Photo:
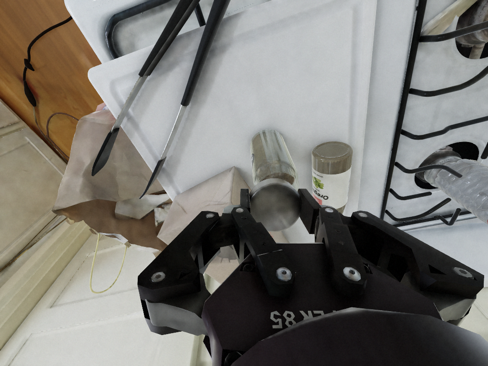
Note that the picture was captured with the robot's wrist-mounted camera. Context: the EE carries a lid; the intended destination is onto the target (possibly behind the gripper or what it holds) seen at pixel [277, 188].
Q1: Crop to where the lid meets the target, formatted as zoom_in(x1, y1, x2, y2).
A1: zoom_in(220, 150, 320, 250)
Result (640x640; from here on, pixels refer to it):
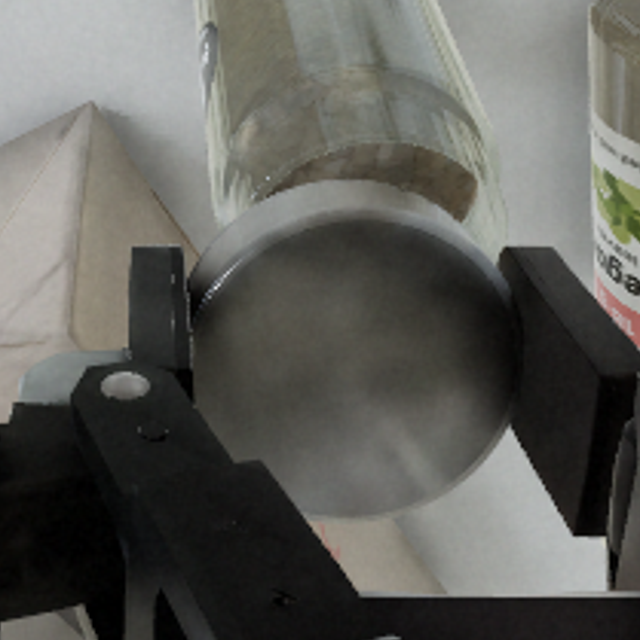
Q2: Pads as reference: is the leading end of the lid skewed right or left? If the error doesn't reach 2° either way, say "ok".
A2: ok
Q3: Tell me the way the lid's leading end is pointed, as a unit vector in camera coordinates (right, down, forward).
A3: [-0.03, -0.29, 0.96]
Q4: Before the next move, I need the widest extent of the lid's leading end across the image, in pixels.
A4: 328
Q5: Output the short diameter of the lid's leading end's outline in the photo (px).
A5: 297
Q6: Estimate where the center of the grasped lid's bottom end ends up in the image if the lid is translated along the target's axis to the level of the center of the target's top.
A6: (327, 280)
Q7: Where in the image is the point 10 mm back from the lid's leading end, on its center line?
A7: (350, 364)
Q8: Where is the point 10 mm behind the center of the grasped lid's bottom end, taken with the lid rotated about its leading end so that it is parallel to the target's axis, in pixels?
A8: (348, 386)
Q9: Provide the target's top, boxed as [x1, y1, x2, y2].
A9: [232, 131, 507, 346]
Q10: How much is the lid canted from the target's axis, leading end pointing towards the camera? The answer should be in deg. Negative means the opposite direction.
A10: -19
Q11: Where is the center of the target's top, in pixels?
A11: (369, 246)
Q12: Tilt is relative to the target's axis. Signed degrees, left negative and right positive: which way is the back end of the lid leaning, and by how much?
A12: +6°
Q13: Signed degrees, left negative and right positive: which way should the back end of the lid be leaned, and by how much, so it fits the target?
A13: -6°
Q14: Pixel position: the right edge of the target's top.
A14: (509, 216)
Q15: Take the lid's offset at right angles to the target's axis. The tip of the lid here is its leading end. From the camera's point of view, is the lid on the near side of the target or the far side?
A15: The far side.
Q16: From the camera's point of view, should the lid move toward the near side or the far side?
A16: Toward the near side.
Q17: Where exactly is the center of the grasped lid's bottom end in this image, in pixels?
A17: (337, 335)
